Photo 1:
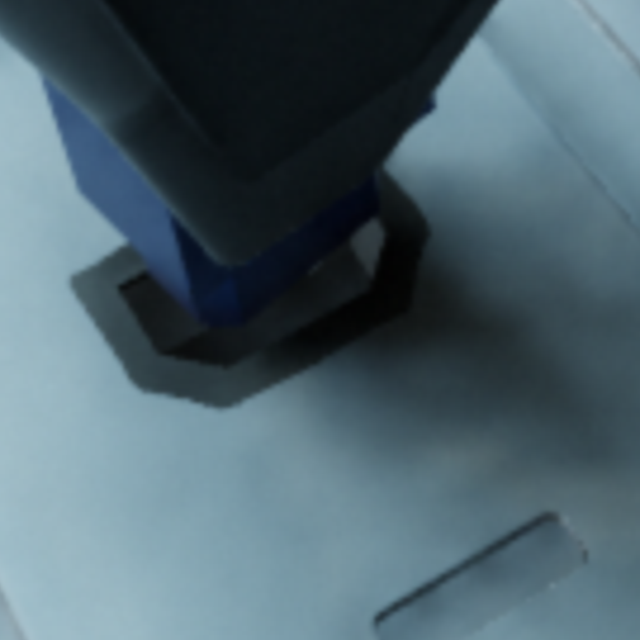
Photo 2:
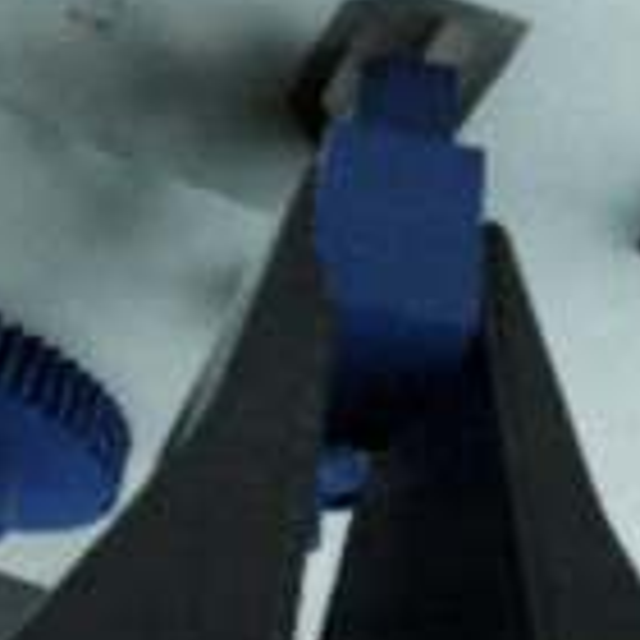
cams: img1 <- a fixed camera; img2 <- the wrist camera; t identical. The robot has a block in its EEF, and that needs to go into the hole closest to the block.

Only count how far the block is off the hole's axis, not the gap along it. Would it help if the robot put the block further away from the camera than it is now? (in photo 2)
No
